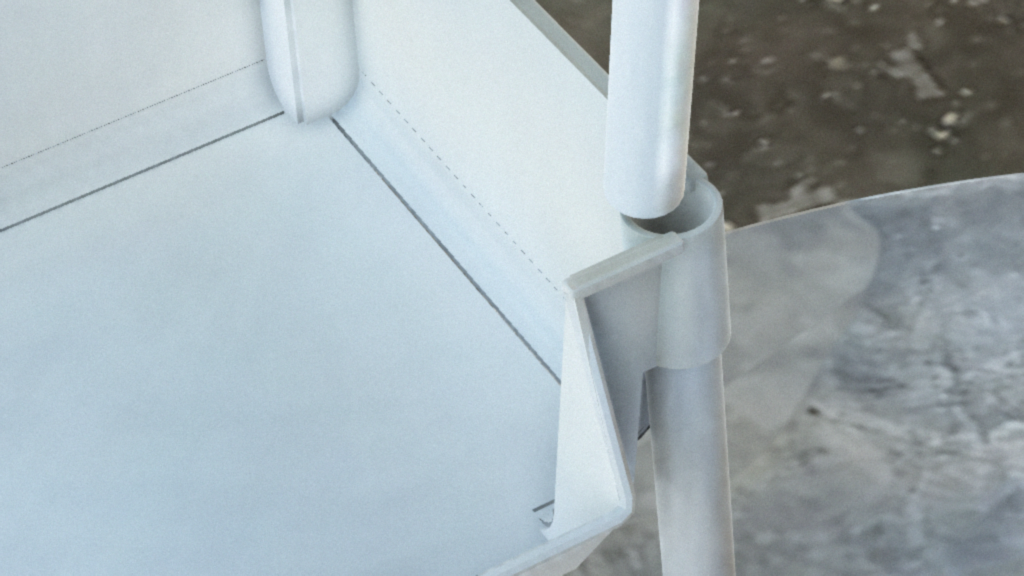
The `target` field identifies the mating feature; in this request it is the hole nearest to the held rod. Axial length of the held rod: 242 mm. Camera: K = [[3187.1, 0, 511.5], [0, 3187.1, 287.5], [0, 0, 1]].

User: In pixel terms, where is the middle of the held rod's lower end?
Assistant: (643, 189)
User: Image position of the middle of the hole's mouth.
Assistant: (671, 205)
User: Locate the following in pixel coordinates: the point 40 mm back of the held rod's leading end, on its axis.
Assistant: (654, 25)
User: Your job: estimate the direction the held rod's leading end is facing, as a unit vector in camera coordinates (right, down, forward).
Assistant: [-0.01, 0.66, 0.75]
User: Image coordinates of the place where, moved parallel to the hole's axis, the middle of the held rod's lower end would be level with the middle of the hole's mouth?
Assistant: (645, 205)
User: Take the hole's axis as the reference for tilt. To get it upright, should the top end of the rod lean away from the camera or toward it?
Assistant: away
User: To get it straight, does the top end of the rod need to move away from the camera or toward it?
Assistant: Away
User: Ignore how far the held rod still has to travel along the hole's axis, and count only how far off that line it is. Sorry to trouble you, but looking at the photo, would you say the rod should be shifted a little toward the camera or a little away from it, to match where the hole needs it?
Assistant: toward
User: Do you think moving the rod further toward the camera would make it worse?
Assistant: No
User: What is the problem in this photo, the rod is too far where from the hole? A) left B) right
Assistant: A
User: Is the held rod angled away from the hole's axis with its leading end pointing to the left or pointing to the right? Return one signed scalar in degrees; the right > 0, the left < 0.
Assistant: -5.8
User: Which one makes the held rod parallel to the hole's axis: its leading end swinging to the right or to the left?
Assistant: right
